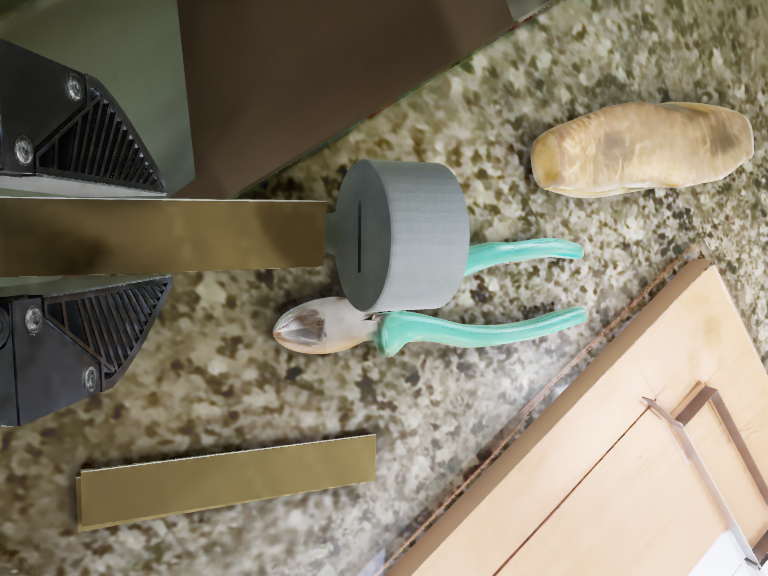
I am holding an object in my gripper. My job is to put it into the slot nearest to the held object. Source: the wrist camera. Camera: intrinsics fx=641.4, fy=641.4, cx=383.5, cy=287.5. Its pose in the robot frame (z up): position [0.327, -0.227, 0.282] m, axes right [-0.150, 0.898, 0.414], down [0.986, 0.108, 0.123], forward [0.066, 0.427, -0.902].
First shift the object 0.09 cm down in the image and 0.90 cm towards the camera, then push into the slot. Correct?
Not yet. Turn the object 12 deg counterclockwise, as seen from its back end. Then make that move, and push it straight in.
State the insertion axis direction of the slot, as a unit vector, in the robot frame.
[-0.14, 0.99, 0.00]
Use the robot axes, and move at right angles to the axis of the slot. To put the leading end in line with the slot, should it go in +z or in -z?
+z
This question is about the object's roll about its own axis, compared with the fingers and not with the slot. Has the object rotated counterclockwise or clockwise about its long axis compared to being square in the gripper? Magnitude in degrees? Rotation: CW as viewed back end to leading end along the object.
clockwise, 14 deg
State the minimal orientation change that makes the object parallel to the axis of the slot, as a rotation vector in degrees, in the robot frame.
[0, 0, 0]
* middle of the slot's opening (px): (359,236)
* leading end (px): (324,234)
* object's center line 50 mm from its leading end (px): (176,235)
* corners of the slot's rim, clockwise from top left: (358,200), (361,200), (360,273), (357,272)
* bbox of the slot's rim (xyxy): [357, 200, 361, 273]
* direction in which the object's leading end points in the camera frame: [0.91, -0.04, 0.42]
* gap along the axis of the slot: 0.95 cm
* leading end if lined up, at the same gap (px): (333,236)
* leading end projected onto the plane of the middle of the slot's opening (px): (349,233)
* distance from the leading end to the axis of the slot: 0.91 cm
